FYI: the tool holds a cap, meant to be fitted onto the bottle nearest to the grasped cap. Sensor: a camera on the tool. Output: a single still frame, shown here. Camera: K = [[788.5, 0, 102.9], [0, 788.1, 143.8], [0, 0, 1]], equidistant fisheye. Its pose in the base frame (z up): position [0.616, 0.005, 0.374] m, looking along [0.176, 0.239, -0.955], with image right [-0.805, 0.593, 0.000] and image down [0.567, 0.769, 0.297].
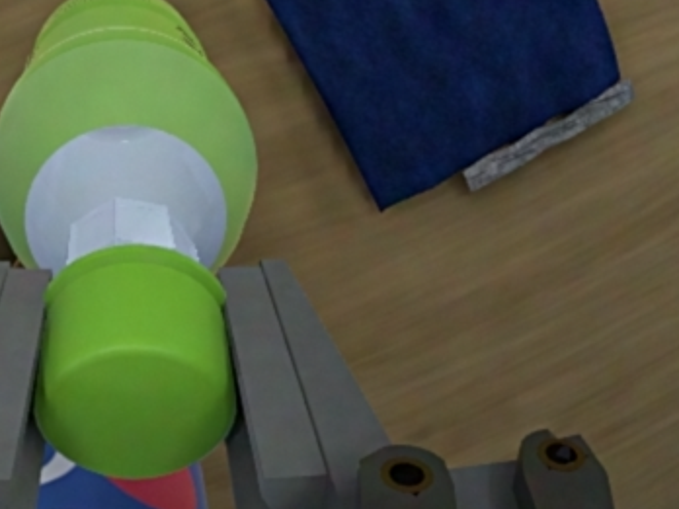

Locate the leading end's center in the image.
(134, 325)
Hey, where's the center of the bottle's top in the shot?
(131, 305)
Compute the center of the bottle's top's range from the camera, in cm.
14.1 cm
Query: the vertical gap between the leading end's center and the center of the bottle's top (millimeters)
7.8
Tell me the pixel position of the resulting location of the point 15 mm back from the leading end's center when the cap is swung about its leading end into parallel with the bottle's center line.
(137, 374)
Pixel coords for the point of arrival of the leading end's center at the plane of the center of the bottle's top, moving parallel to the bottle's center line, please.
(132, 303)
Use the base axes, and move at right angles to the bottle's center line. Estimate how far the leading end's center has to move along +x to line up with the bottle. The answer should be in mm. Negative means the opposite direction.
0.5
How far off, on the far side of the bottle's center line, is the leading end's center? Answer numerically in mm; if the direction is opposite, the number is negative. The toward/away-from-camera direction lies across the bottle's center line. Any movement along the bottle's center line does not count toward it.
-0.5
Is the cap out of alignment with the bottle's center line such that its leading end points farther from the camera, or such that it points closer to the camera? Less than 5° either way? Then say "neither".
closer
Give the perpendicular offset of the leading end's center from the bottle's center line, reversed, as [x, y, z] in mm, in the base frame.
[0.5, 0.2, 0.0]
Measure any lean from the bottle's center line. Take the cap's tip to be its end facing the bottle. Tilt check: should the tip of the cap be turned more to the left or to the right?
left
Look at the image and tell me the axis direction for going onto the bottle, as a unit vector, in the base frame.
[0.00, 0.00, -1.00]
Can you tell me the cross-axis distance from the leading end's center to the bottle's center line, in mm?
0.6
